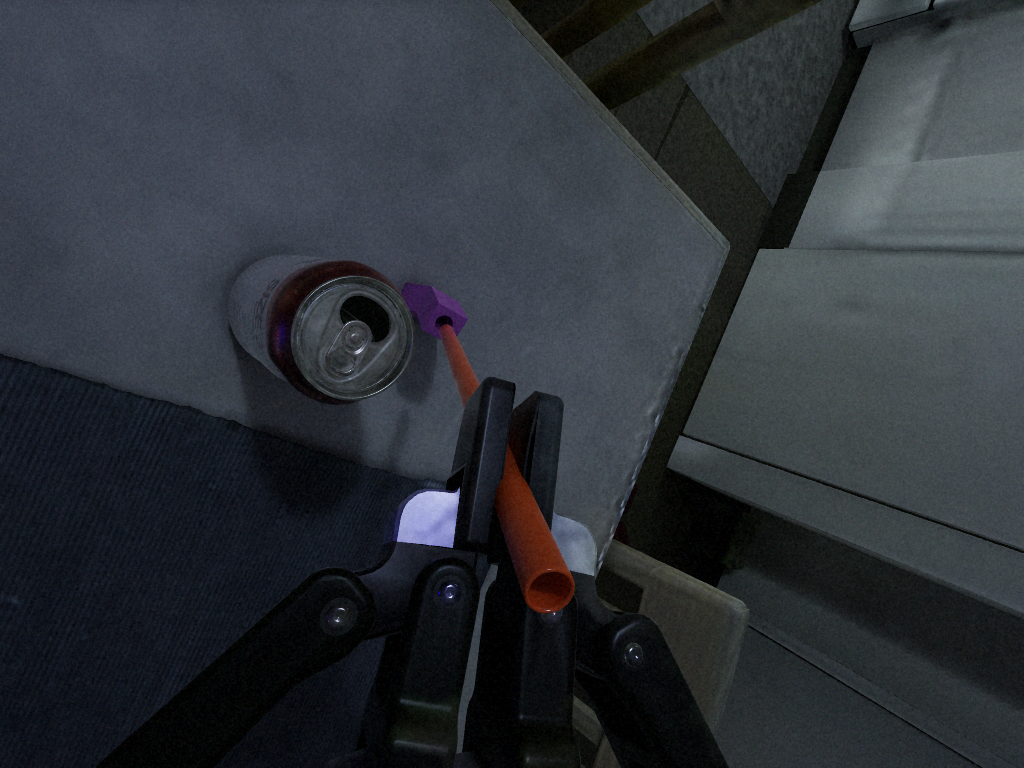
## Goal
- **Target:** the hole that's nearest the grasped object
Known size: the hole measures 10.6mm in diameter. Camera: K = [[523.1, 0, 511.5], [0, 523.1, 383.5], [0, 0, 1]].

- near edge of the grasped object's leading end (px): [443, 324]
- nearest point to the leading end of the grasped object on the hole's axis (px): [448, 335]
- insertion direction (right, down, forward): [-0.26, -0.46, 0.85]
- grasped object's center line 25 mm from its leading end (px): [449, 339]
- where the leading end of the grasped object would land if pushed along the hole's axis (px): [441, 319]
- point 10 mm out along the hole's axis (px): [446, 330]

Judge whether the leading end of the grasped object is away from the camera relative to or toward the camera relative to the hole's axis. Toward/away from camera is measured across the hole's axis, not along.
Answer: toward

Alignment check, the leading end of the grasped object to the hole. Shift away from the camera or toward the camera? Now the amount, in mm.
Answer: 3.1 mm away
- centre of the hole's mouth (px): [444, 323]
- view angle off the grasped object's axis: 10.5°
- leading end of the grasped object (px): [446, 331]

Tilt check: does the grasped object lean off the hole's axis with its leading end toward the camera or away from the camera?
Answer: away
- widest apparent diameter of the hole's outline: 18 px
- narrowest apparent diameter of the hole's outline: 16 px

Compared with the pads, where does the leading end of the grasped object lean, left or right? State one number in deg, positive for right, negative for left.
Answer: -0.1
